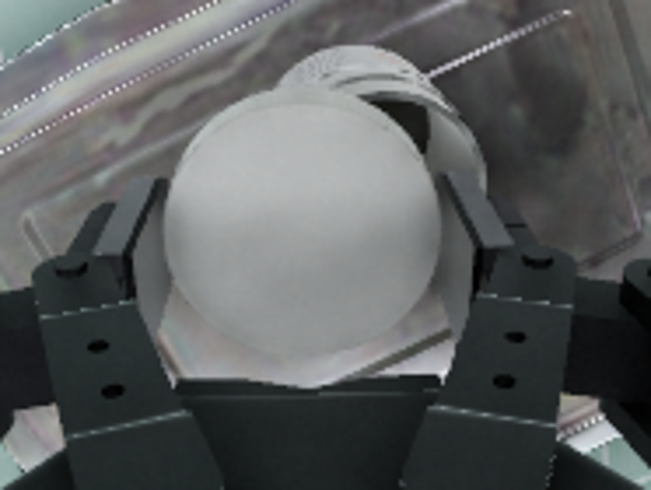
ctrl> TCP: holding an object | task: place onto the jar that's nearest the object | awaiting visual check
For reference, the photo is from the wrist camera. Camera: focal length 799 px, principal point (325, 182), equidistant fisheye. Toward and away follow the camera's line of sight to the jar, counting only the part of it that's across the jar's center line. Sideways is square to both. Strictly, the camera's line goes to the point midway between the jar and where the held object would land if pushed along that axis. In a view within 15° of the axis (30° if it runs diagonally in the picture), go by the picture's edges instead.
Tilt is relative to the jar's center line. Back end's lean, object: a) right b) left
b
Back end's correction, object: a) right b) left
a
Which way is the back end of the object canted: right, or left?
It's canted left.
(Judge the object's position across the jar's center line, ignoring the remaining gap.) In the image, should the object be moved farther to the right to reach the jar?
Yes
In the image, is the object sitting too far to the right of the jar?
No
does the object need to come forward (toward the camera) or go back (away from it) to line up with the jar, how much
back, 6.5 mm
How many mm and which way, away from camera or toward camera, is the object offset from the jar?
6.5 mm toward the camera.
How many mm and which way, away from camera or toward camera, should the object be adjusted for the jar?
6.5 mm away from the camera.
